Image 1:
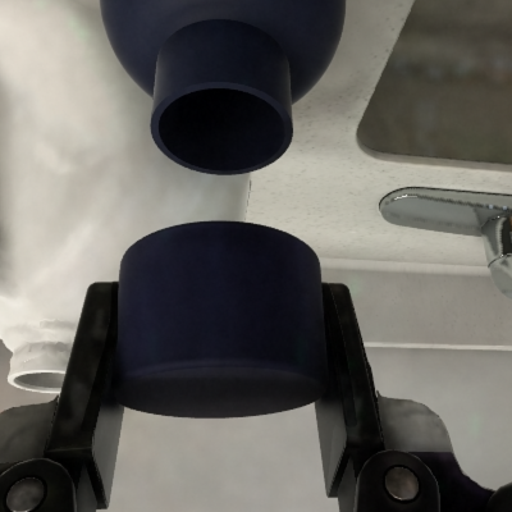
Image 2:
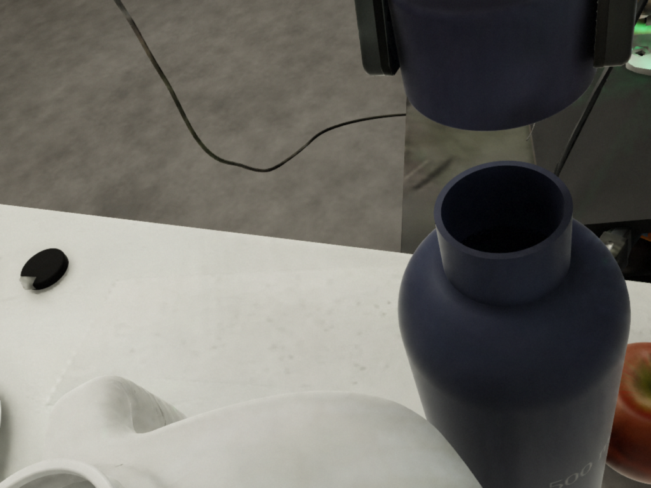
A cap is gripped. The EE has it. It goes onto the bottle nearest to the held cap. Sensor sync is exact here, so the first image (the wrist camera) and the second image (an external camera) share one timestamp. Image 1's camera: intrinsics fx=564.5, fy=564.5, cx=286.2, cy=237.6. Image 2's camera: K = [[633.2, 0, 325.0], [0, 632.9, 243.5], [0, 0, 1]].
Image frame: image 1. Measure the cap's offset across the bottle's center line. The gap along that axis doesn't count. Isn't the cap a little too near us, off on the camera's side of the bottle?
Yes
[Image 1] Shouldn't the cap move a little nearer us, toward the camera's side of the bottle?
No
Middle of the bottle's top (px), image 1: [222, 133]
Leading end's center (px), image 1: [222, 268]
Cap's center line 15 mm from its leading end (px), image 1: [221, 334]
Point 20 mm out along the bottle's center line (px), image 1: [221, 198]
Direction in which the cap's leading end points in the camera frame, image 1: [-0.05, -0.87, 0.48]
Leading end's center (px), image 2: [496, 71]
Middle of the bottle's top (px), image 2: [501, 206]
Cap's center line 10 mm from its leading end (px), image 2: [494, 33]
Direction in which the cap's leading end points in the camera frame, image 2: [0.25, 0.63, 0.73]
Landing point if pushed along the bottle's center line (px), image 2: [504, 196]
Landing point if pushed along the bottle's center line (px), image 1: [224, 123]
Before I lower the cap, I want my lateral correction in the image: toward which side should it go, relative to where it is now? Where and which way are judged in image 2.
The left.
